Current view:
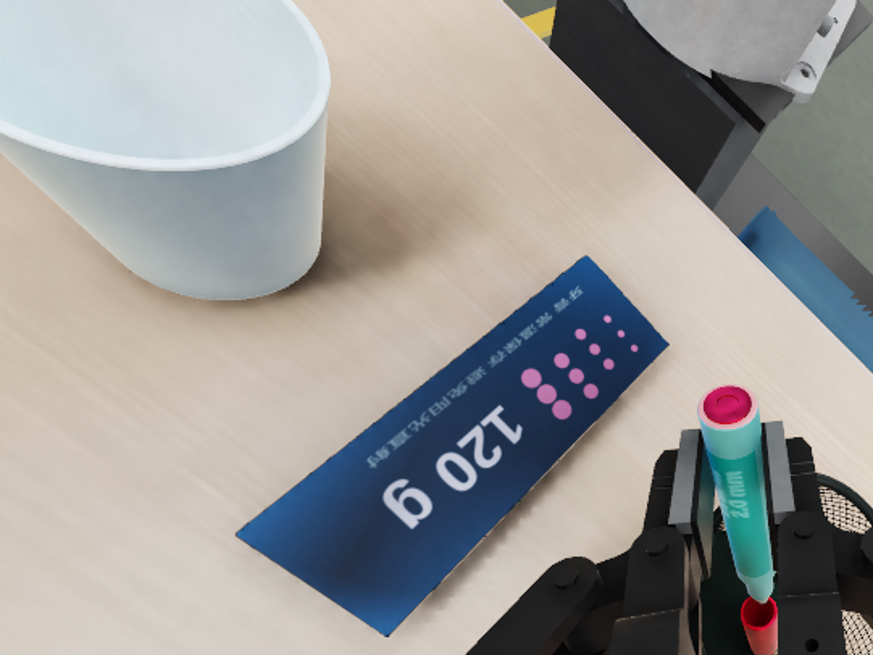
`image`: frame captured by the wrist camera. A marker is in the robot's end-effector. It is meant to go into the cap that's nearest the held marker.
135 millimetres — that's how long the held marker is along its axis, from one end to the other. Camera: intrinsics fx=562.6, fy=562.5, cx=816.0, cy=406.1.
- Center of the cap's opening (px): x=758, y=611
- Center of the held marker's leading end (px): x=762, y=600
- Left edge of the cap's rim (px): x=743, y=614
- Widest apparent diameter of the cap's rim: 32 px
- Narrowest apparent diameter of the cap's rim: 30 px
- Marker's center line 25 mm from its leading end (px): x=758, y=577
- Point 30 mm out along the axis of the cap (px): x=754, y=584
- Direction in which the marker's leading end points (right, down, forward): [0.00, 0.64, 0.77]
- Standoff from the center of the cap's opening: 6.8 mm
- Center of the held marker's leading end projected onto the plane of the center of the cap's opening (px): x=763, y=606
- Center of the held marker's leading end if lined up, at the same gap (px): x=757, y=605
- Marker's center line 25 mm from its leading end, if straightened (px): x=759, y=577
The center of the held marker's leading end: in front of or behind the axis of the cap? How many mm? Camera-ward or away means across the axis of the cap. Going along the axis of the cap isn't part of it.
1.7 mm behind
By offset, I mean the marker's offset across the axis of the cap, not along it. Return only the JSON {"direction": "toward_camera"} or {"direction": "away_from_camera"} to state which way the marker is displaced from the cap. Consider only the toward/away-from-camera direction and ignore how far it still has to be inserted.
{"direction": "away_from_camera"}
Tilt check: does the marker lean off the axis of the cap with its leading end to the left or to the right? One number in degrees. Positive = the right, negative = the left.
1
